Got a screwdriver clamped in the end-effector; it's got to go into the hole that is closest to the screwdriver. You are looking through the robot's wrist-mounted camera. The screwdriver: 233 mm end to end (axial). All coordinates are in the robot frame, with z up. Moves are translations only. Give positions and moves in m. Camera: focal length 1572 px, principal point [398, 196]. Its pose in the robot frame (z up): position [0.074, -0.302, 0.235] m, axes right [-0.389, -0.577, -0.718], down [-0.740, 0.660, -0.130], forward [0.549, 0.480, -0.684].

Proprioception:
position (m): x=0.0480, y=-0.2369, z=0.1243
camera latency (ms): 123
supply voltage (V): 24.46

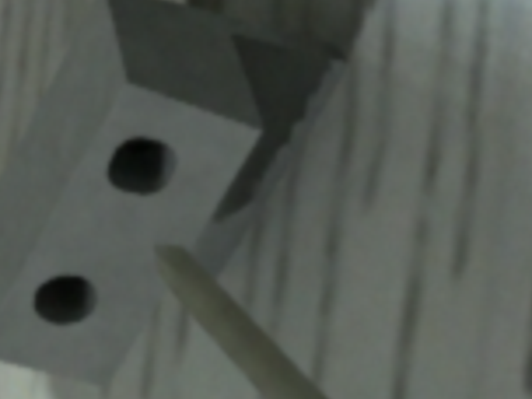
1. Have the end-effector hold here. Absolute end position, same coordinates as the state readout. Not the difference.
x=0.0480, y=-0.2369, z=0.1243

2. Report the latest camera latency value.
123 ms
